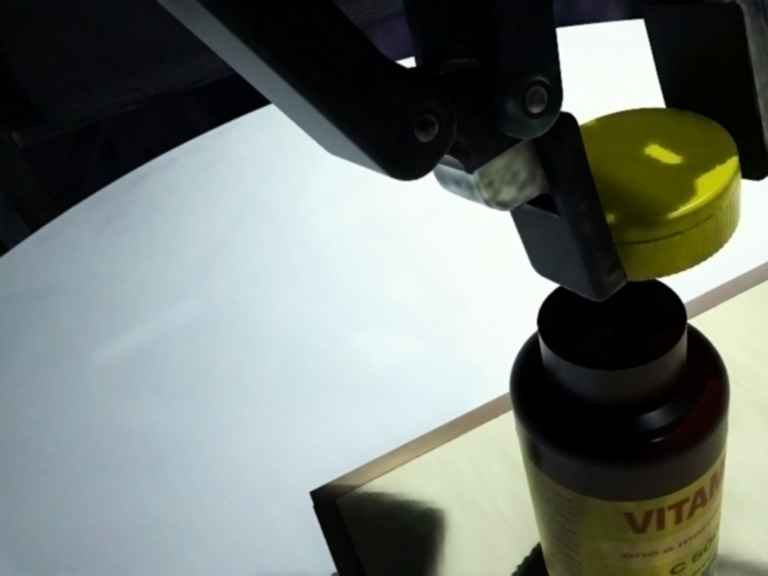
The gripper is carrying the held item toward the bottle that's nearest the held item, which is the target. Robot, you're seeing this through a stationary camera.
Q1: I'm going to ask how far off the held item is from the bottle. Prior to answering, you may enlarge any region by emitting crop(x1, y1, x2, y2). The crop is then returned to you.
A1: crop(428, 130, 768, 470)
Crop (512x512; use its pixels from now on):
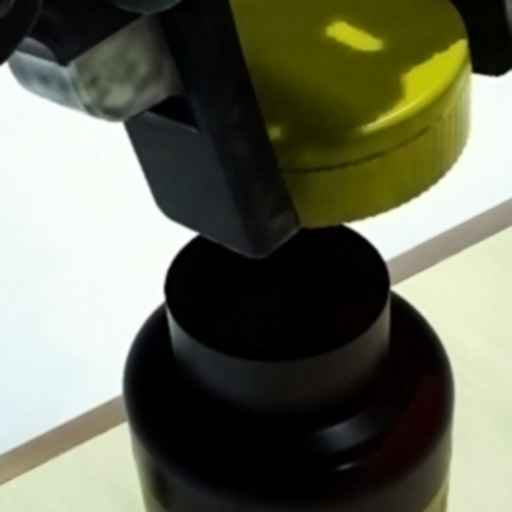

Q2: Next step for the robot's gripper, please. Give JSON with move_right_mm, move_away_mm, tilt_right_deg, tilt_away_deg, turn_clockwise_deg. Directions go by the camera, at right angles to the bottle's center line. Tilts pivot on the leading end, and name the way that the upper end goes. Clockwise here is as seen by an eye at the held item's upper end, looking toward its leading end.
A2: {"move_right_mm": -6.8, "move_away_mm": -10.9, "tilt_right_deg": 3, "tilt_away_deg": 4, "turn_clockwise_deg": 0}
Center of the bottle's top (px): x=273, y=281
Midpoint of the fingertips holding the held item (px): x=347, y=142
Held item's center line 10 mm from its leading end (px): x=308, y=73
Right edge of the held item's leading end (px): x=470, y=109
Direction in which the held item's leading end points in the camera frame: [0.32, 0.69, 0.65]
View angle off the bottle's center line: 46°
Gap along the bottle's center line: 19.5 mm
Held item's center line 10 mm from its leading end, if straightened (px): x=312, y=69
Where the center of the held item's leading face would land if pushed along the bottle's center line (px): x=318, y=230
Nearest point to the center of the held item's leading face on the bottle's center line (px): x=265, y=179
